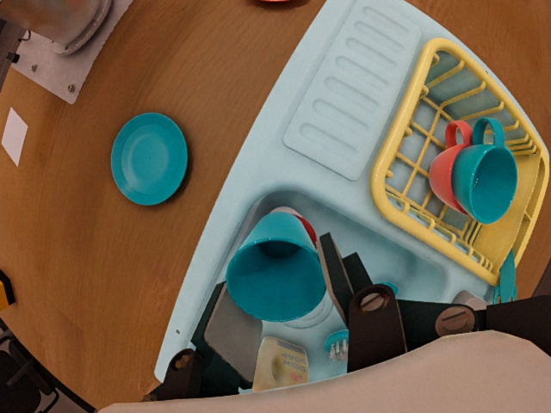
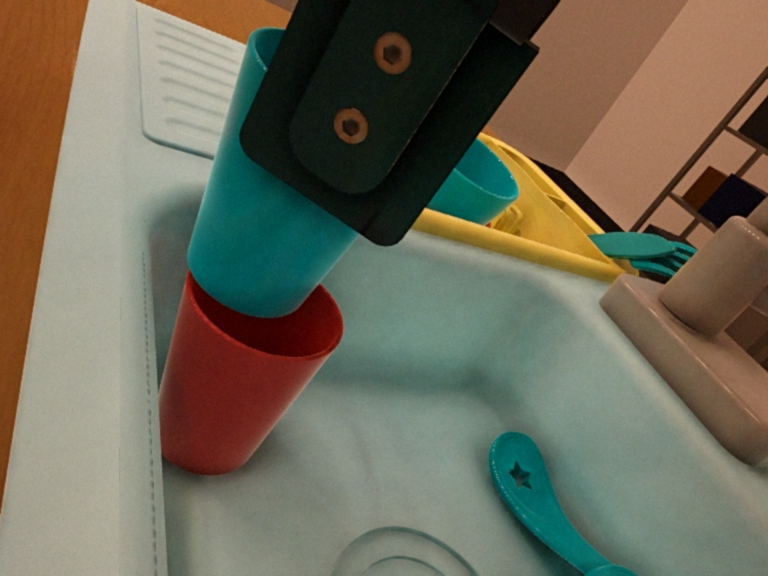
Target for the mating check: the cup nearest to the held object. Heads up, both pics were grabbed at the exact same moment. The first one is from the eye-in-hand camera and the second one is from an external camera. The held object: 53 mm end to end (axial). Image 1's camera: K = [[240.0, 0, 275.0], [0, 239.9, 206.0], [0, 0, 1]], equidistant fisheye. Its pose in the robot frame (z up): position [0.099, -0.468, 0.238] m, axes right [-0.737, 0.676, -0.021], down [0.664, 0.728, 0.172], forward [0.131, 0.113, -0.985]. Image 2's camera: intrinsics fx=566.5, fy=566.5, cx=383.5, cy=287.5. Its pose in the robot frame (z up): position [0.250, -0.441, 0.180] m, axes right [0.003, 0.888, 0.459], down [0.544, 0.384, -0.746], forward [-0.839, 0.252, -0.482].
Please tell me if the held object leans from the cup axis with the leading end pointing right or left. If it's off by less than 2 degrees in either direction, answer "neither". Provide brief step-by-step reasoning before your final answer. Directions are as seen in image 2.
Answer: Leading end at (249, 271)
20 mm back along its center line: (281, 212)
If it were straight, that would be at (278, 207)
The difference has a component of 4.7 px right
At about 4.38 px/mm, that's 4.7 / 4.38 = 1.1 mm
Its rear end leans asin(1.1 / 20) = 3° that way, so its leading end points left
Answer: Left
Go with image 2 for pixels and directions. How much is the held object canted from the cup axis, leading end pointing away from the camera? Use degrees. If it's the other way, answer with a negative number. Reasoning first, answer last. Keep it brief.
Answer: Leading end at (249, 271)
20 mm back along its center line: (281, 212)
If it were straight, that would be at (278, 207)
The difference has a component of 2.9 px toward the camera
At about 1.93 px/mm, that's 2.9 / 1.93 = 1.5 mm
Its rear end leans asin(1.5 / 20) = 4° that way, so its leading end points away from the camera
Answer: 4
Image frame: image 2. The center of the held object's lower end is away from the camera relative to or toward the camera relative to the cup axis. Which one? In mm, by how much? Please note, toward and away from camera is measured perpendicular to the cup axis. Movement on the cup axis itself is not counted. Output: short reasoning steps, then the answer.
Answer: Image 2: leading end at (249, 271), cup at (269, 299)
Image 1: leading end at (280, 235), cup at (284, 245)
Let g be the gap along the axis, d the offset away from image 2's camera, and s the offset to the right in image 2
s ≈ -7.6 mm
In image 2 it looks 4.1 mm out along the axis: 0.82 g + 0.58 d + 0.02 s = 4.1
In image 1 it looks -2.5 mm across the axis (right is positive): 0.81 d + 0.58 s = -2.5
Solving: g = 3.5 mm, d = 2.4 mm
Answer: Away, 2.4 mm
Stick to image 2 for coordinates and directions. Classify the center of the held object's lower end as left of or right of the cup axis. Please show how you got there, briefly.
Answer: Leading end at (249, 271), cup at (269, 299)
Gap along the axis ≈ 3.5 mm
Pushed straight in, it lands at (244, 282)
Its miss has a component of 30.5 px left
Scale that way ≈ 4.01 px/mm
Offset = 30.5 / 4.01 = 7.6 mm
Answer: Left
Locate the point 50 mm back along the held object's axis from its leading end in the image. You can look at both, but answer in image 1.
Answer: (276, 280)
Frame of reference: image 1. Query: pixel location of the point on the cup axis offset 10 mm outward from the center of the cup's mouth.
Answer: (284, 251)
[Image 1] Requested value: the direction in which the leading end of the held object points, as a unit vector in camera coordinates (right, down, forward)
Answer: [0.05, -0.26, 0.96]
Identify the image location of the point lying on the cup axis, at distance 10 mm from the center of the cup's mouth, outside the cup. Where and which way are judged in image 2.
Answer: (284, 269)
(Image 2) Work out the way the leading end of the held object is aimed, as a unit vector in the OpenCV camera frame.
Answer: [-0.50, 0.68, 0.53]
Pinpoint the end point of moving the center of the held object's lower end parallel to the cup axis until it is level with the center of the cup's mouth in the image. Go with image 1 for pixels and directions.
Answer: (280, 234)
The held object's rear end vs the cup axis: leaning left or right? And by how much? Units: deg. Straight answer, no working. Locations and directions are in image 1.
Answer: Left, 2 degrees
